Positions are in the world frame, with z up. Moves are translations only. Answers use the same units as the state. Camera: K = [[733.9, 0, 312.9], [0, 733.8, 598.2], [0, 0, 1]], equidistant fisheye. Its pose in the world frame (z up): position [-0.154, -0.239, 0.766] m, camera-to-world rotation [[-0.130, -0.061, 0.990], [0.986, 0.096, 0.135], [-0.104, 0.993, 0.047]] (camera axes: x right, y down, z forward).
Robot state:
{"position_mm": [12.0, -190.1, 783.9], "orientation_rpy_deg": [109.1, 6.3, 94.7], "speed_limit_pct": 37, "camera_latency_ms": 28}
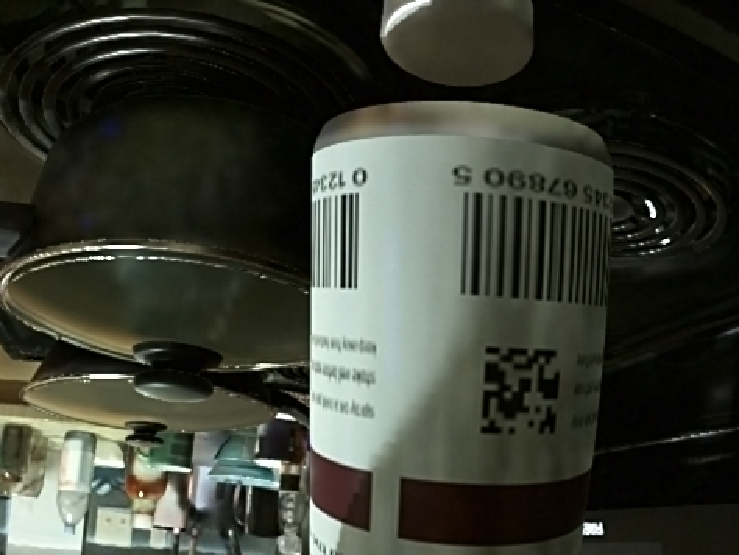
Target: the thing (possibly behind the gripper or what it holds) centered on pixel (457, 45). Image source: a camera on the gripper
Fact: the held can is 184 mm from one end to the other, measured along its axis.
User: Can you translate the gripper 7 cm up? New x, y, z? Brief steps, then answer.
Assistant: Now at [12.0, -190.1, 783.9]
Move by [0.0, 0.0, 70.0]
x: 12.0 + 0.0 = 12.0
y: -190.1 + 0.0 = -190.1
z: 783.9 + 70.0 = 853.9
Answer: [12.0, -190.1, 853.9]
